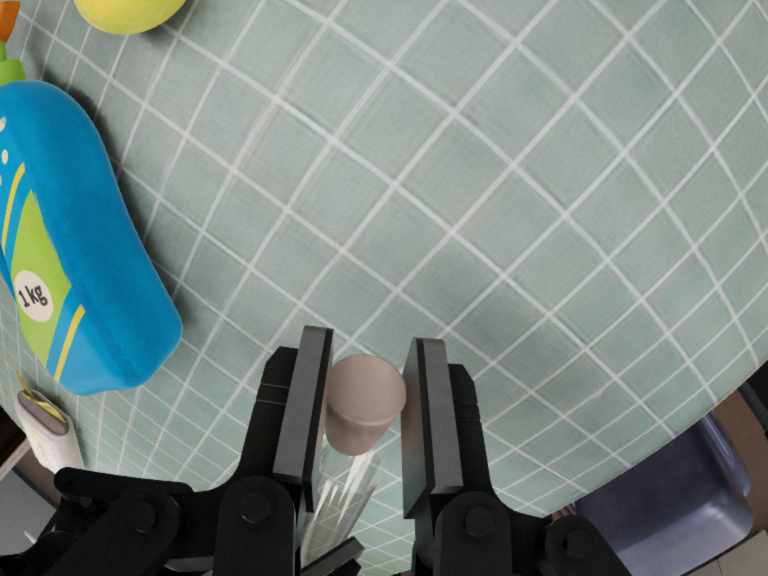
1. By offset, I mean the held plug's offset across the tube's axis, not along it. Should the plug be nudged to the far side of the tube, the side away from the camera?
No
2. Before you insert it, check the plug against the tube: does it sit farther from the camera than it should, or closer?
Farther
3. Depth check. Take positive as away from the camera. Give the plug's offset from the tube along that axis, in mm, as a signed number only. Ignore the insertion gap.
+7.2
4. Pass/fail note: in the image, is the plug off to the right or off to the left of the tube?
Off to the left
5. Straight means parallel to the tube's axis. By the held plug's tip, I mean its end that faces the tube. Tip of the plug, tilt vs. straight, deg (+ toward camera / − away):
-14.5°
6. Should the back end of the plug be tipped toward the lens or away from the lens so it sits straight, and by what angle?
Away from the lens, 14.5°
